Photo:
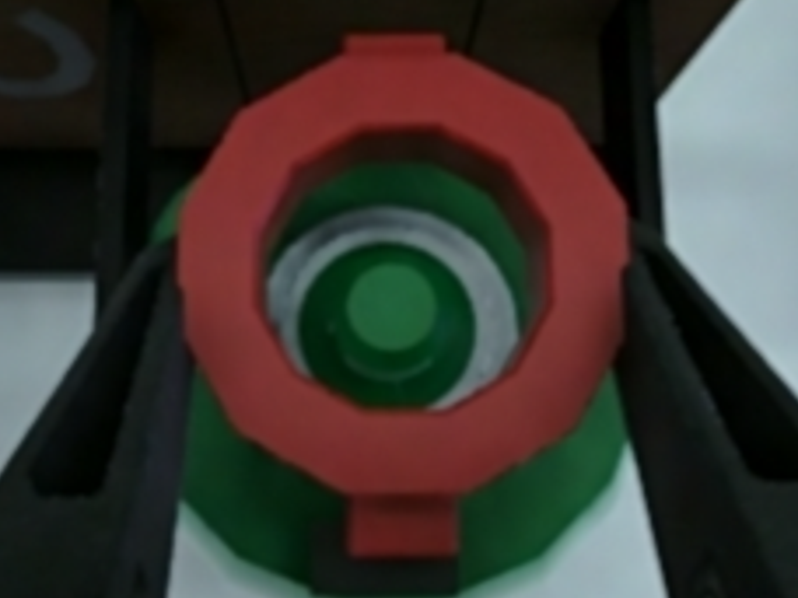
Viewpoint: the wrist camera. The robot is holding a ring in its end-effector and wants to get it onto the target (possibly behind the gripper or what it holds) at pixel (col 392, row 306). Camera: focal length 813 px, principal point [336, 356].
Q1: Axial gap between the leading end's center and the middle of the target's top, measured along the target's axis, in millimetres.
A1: Can't tell exactly from nearly end-on: about 0 to 8 mm. A look from the side would settle it.
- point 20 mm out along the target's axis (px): [400, 273]

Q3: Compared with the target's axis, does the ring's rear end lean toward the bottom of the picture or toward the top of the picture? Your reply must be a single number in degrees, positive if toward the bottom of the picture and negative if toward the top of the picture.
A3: 1
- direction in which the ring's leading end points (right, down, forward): [0.02, 0.14, 0.99]

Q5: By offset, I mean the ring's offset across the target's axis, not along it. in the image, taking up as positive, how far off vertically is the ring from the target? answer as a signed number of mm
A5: +2.1 mm

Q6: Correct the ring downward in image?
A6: Yes
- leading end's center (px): [396, 288]

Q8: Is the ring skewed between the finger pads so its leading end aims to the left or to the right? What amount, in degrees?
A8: left, 1 degree
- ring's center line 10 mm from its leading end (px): [400, 272]
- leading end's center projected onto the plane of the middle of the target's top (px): [395, 293]
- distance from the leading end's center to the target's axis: 2.2 mm
